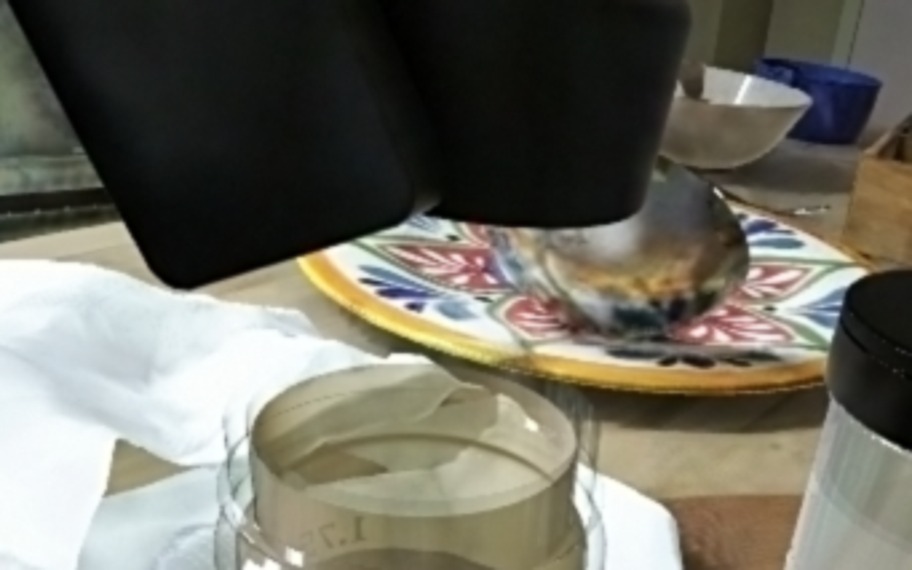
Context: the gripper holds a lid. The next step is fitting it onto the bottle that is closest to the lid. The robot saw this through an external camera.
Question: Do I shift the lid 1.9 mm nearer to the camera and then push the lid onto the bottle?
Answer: No. Tilt the lid's back end 6° to the left, pivoting on its lower end. Then make that move, and guide it straight on.
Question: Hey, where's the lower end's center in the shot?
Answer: (423, 144)
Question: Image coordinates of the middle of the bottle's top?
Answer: (420, 412)
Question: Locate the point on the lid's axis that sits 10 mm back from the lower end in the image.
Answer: (437, 21)
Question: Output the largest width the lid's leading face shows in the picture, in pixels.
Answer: 487 px
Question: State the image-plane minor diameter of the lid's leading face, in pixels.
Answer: 122 px
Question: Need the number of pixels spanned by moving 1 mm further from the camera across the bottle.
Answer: 4.6
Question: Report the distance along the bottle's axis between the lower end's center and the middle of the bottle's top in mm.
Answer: 25.7 mm
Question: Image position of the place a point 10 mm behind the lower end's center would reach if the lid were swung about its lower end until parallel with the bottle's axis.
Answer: (424, 18)
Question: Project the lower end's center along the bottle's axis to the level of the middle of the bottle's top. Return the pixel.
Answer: (420, 404)
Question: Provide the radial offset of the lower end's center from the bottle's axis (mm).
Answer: 1.9 mm
